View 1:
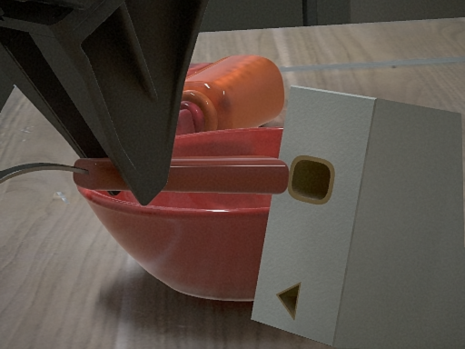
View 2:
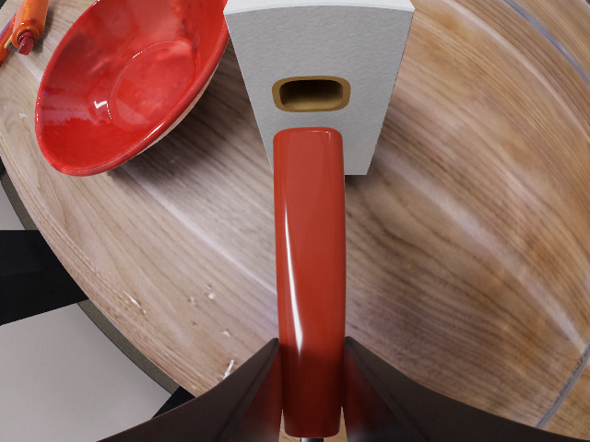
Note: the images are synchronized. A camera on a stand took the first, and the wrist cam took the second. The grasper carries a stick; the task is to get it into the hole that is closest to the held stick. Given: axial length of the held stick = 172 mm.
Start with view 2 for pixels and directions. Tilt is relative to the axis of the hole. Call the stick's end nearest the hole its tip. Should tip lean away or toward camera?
away

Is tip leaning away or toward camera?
toward

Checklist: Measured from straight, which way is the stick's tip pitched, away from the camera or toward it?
The tip is pitched 6° toward the camera.

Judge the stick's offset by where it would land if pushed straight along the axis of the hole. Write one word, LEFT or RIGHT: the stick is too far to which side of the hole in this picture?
LEFT

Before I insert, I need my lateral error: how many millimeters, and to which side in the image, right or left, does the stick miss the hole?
1.6 mm, left

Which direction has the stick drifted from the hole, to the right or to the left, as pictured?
It has drifted to the left.
